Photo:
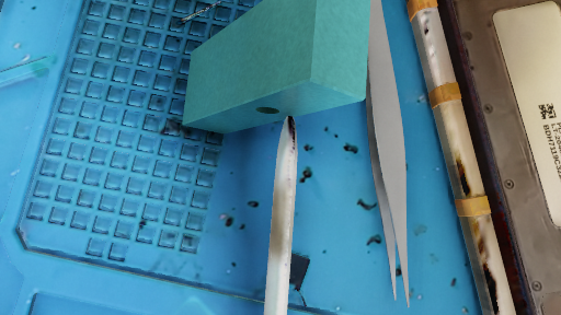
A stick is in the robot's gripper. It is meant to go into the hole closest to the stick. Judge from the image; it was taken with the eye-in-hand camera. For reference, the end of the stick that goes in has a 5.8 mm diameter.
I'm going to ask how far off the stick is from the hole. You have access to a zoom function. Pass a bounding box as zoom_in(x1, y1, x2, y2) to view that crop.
zoom_in(220, 80, 350, 210)
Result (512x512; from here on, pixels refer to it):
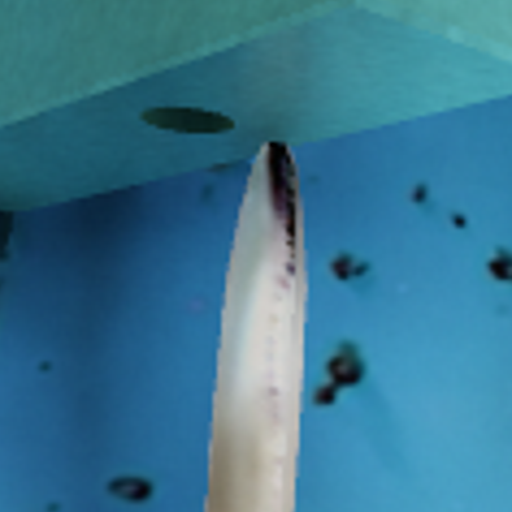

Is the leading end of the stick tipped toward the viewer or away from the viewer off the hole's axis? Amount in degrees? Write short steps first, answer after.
If it were straight, the stick would be seen about 75° from end-on
It's seen about 75° from end-on
Its tail end leans 75 - 75 = 0°
So: 0 deg

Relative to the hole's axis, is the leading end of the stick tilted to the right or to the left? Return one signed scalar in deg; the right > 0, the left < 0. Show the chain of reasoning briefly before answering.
Leading end at (276, 145)
20 mm back along its center line: (255, 420)
If it were straight, that would be at (253, 420)
The difference has a component of 2.3 px to the right
At about 14.28 px/mm, that's 2.3 / 14.28 = 0.2 mm
Its tail end leans asin(0.2 / 20) = 1° that way, so its leading end points to the left
So: -1

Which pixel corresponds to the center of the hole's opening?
(187, 120)

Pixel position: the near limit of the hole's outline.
(187, 107)

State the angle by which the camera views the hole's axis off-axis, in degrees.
75

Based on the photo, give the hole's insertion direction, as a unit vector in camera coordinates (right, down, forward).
[0.09, -0.99, 0.14]

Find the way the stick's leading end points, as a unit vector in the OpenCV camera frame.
[0.08, -0.99, 0.14]

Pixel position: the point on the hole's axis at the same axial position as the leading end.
(186, 126)

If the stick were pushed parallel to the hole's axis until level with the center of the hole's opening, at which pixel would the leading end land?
(277, 139)
